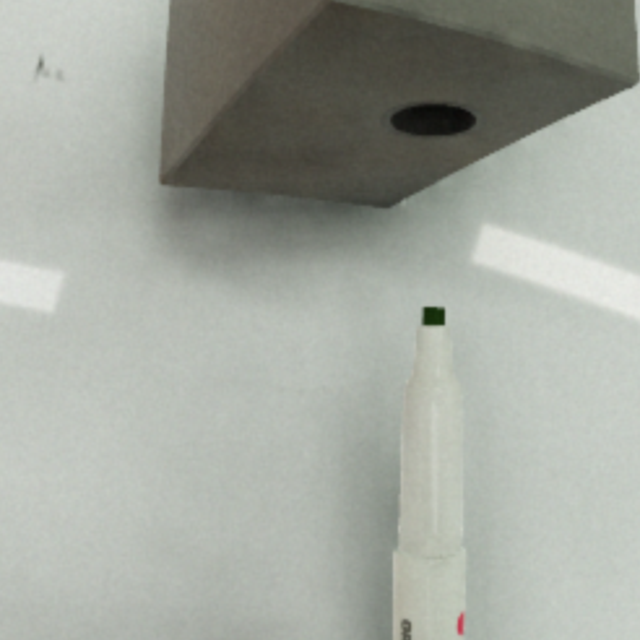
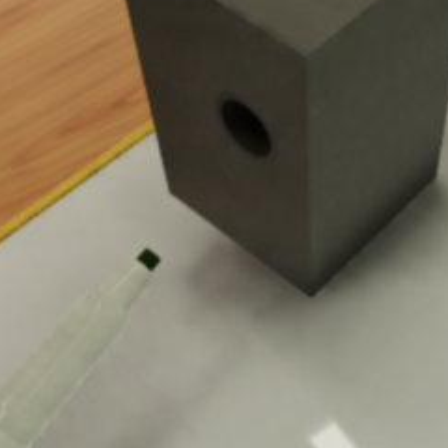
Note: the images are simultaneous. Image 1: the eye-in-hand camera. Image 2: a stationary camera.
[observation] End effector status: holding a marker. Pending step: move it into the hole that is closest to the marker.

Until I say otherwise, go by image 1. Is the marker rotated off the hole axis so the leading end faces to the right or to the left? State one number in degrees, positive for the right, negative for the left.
1.1
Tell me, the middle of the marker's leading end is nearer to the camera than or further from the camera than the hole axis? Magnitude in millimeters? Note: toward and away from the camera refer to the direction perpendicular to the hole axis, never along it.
Further, 6.3 mm
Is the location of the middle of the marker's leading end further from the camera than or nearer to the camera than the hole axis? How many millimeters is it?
Further, 6.3 mm
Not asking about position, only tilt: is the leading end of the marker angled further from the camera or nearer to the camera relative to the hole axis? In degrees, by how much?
Nearer, 10.8°
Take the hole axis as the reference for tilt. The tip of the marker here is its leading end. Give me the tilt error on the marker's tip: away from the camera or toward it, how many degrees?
Toward the camera, 10.8°
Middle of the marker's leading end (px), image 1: (433, 307)
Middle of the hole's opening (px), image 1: (433, 120)
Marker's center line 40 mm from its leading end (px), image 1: (429, 601)
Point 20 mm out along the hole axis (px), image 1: (434, 266)
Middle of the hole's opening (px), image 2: (245, 128)
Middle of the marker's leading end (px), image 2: (153, 254)
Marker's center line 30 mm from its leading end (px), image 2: (16, 415)
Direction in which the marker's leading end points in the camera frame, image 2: [0.57, -0.76, 0.29]
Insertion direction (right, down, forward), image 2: [0.64, -0.64, 0.42]
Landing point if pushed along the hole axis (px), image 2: (262, 161)
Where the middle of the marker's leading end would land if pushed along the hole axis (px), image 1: (432, 138)
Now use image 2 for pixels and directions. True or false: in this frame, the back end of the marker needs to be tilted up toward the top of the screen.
True
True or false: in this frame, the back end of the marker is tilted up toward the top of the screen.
False
